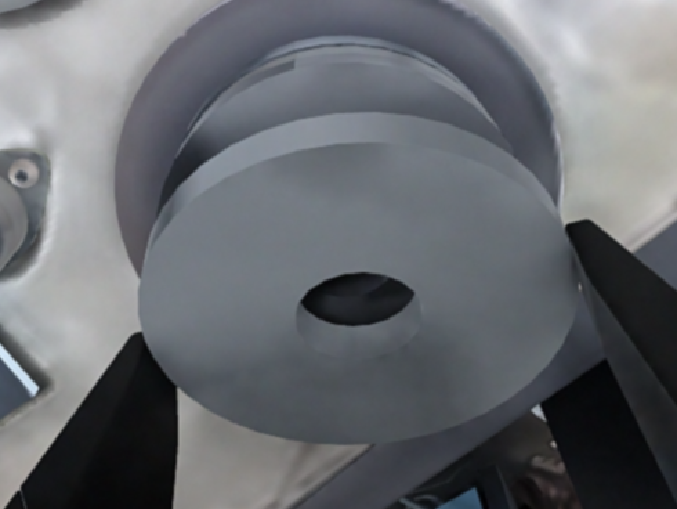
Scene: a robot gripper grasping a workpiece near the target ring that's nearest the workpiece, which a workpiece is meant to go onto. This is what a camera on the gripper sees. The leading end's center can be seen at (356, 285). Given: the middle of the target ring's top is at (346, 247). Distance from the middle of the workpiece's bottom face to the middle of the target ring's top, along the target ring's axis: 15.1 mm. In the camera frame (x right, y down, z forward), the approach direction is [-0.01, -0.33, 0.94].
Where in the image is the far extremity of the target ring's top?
(361, 407)

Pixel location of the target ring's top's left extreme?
(155, 265)

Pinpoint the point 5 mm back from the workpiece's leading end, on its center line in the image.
(358, 306)

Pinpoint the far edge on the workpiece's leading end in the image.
(368, 411)

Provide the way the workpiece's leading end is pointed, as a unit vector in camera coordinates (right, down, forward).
[-0.03, -0.60, 0.80]

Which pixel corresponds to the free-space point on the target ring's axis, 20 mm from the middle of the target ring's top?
(350, 300)

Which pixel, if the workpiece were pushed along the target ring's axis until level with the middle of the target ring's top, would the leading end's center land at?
(352, 246)

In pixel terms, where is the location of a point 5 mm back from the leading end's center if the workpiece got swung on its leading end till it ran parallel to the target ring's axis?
(357, 299)

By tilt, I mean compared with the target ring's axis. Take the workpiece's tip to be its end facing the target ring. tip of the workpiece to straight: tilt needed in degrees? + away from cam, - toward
+17.3°
